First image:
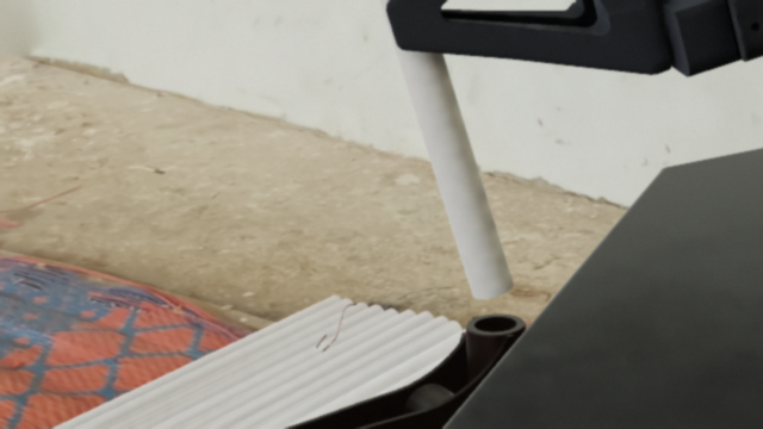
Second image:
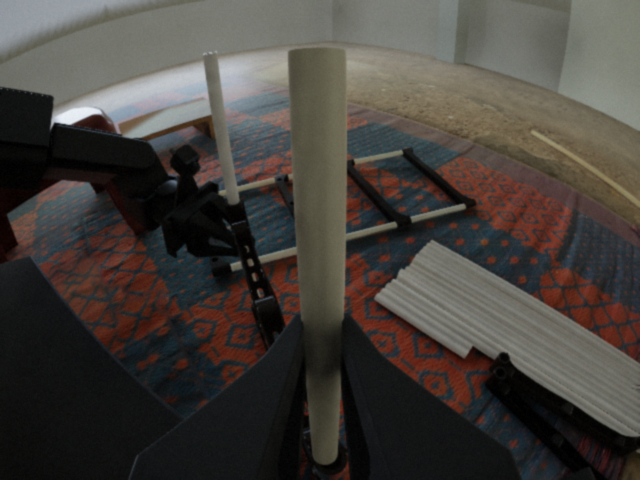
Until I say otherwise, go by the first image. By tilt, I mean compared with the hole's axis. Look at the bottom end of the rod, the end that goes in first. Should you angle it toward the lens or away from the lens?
toward
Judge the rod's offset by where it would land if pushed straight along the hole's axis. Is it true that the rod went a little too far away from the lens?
No
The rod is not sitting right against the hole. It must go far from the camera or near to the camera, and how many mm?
Far from the camera, by 3.2 mm.
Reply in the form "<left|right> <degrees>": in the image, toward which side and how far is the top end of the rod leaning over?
left 13
